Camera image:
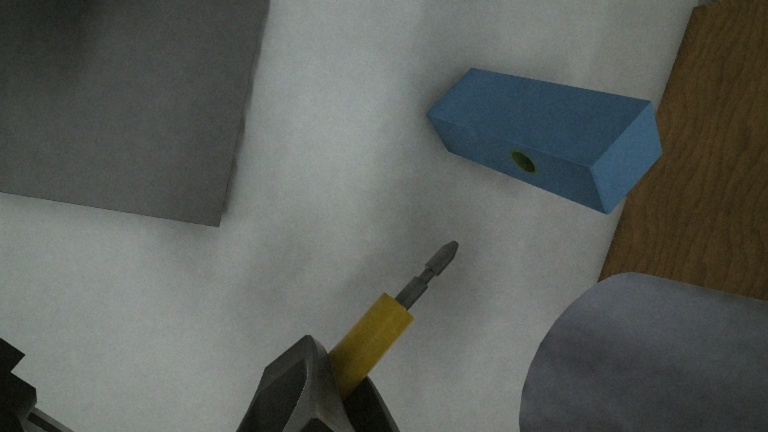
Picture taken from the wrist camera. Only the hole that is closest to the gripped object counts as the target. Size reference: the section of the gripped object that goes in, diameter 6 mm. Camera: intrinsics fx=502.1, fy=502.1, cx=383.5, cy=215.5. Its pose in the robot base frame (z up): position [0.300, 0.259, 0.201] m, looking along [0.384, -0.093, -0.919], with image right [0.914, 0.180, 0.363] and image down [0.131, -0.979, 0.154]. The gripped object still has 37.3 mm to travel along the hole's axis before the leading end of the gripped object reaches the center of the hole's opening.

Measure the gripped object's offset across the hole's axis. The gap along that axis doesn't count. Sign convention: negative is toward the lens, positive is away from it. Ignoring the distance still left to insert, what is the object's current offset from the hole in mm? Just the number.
1.9
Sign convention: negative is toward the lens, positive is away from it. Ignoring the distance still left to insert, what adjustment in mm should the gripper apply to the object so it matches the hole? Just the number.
-1.9
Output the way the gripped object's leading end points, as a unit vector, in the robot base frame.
[0.60, 0.80, -0.05]
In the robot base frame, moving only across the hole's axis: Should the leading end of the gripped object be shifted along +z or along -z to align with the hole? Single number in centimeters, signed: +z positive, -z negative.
0.07
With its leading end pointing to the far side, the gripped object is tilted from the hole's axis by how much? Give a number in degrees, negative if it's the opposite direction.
2.9
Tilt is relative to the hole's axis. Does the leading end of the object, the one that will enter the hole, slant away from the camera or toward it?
away
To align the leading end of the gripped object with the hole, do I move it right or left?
left
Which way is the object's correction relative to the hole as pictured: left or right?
Left
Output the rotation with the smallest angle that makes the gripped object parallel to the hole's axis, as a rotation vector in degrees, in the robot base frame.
[2, -2, 0]
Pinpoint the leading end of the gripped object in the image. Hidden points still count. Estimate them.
[456, 242]
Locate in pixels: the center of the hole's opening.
[523, 162]
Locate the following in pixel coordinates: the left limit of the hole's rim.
[512, 152]
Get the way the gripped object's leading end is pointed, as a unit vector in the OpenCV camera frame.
[0.67, -0.71, 0.21]
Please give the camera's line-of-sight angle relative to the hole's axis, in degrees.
66.2°
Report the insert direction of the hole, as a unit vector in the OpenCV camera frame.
[0.69, -0.71, 0.15]
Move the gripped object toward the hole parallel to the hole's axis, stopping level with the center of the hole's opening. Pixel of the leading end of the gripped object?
[526, 167]
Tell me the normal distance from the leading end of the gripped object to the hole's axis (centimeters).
0.28 cm
